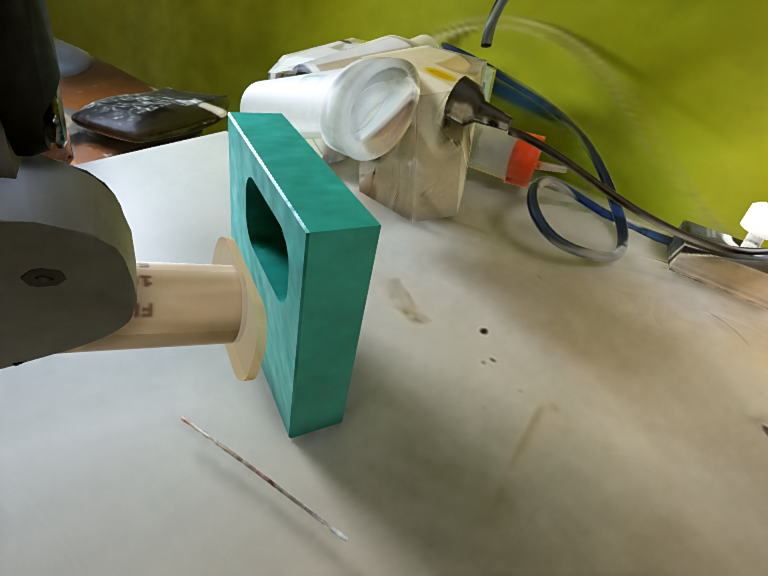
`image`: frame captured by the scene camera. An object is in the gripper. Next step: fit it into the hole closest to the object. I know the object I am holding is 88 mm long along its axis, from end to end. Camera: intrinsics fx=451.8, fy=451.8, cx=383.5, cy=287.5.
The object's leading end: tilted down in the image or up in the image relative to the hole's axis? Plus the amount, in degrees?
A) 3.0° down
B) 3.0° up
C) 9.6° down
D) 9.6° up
C

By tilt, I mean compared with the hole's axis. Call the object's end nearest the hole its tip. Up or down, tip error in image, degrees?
Down 9.6°

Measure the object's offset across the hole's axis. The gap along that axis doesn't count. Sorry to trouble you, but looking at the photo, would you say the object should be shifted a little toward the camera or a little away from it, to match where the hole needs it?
away

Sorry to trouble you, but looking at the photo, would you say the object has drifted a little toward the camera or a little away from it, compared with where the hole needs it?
toward

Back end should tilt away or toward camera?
away

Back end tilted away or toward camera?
toward

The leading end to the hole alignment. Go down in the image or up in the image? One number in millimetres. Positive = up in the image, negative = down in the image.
+16.1

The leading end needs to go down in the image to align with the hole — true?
no

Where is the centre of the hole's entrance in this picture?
[264, 237]

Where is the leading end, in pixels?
[239, 304]

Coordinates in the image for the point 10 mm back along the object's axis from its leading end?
[194, 304]

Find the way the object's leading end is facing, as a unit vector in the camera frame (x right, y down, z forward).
[0.82, 0.01, 0.58]

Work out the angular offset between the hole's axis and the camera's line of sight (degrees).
76.1

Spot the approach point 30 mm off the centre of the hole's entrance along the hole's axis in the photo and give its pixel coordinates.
[145, 249]

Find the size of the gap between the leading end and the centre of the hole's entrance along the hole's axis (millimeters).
12.7

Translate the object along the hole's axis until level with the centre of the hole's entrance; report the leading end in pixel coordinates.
[290, 295]

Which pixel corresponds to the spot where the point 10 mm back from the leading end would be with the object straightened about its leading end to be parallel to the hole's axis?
[194, 311]
